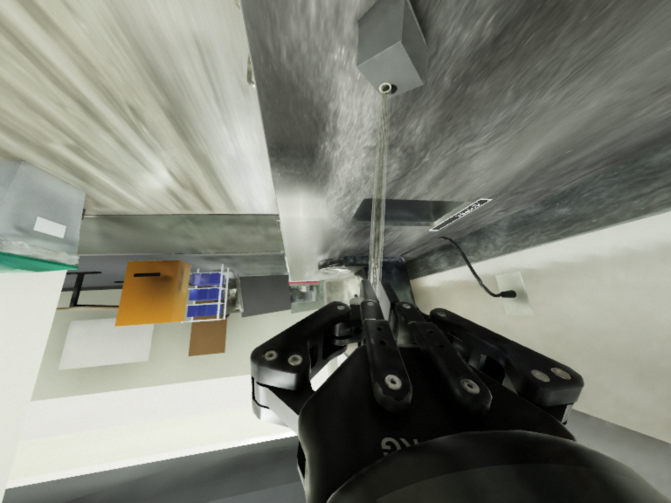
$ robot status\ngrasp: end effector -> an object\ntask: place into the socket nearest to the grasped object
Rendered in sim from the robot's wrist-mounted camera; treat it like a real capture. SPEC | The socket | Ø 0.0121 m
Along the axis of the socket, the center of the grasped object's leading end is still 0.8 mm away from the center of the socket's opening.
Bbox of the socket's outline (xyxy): [382, 84, 397, 94]
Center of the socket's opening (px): [390, 89]
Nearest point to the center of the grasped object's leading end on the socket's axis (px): [390, 90]
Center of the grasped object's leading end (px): [385, 87]

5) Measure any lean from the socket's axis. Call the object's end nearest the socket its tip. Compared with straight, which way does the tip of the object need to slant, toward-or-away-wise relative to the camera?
Toward the camera

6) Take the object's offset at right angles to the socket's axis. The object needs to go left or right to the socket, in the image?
Right

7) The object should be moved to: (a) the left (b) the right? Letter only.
b

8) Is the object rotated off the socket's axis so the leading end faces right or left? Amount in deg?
1 degree left

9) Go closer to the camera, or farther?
Farther.

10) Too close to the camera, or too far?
Too close.
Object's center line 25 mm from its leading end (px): [383, 116]
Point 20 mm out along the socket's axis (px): [388, 113]
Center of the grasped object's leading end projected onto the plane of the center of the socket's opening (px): [385, 86]
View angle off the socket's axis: 56 degrees
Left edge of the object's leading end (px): [378, 88]
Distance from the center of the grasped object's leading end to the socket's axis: 6 mm
